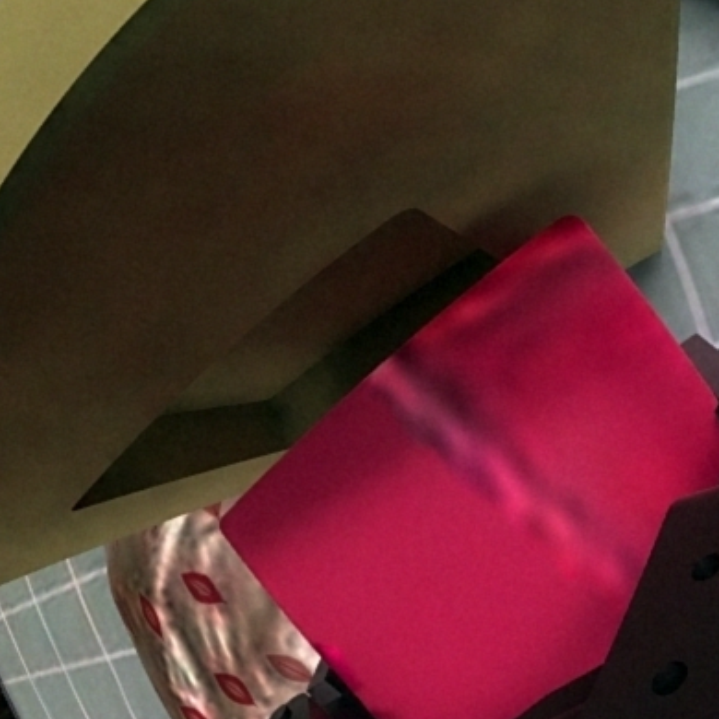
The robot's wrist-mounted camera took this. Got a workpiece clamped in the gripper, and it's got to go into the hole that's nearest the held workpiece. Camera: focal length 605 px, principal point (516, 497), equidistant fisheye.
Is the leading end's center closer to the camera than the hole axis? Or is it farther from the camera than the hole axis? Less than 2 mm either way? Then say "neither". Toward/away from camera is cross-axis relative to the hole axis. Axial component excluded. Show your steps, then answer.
Leading end at (435, 362), hole at (325, 375)
Gap along the axis ≈ 6.9 mm
Pushed straight in, it lands at (417, 332)
Its miss has a component of 8.5 px farther from the camera
Scale that way ≈ 1.31 px/mm
Offset = 8.5 / 1.31 = 6.5 mm
=> farther
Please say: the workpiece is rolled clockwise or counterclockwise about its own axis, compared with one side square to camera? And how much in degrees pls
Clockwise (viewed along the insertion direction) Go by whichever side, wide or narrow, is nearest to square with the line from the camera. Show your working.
Across its leading end, its midline runs from (311, 471) to (588, 242)
Square to the camera, that would run from (291, 479) to (585, 253)
So it's rolled about 16° counterclockwise
=> 16° counterclockwise
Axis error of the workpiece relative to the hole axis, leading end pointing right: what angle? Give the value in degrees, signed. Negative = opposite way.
-8
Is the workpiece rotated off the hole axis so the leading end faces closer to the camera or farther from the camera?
closer
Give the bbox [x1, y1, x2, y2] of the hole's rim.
[67, 203, 537, 513]
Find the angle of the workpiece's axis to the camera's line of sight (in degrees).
82
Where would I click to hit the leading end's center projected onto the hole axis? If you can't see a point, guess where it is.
(343, 408)
